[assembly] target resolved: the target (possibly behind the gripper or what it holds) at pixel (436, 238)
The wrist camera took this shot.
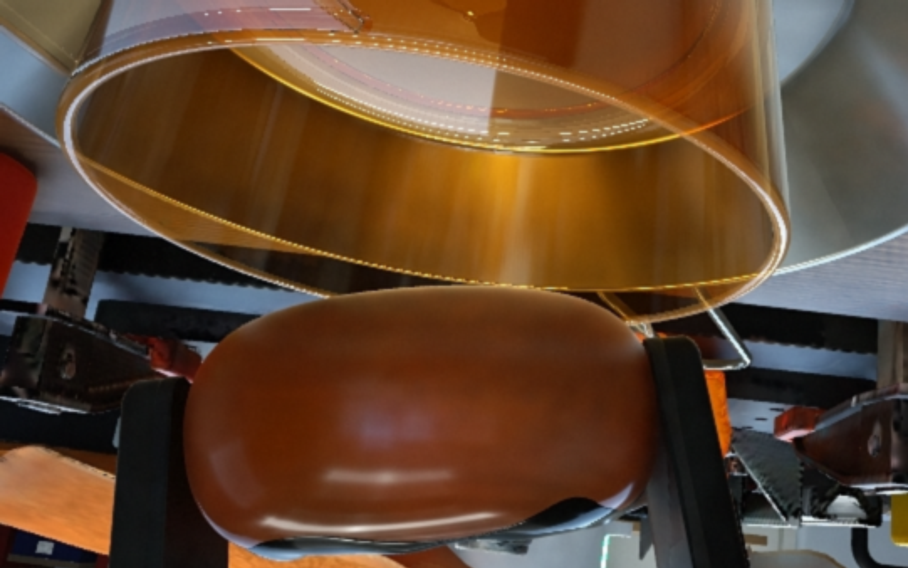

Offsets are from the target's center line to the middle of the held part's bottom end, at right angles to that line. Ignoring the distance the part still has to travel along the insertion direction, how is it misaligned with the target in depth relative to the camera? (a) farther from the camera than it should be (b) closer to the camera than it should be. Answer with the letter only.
a
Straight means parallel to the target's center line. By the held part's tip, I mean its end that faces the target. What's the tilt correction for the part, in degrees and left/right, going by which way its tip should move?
10° right
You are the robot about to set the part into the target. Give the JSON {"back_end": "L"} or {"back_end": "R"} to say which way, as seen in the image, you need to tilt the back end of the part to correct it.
{"back_end": "L"}
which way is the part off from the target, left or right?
right
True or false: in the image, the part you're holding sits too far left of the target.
False
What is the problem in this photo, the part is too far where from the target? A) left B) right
B
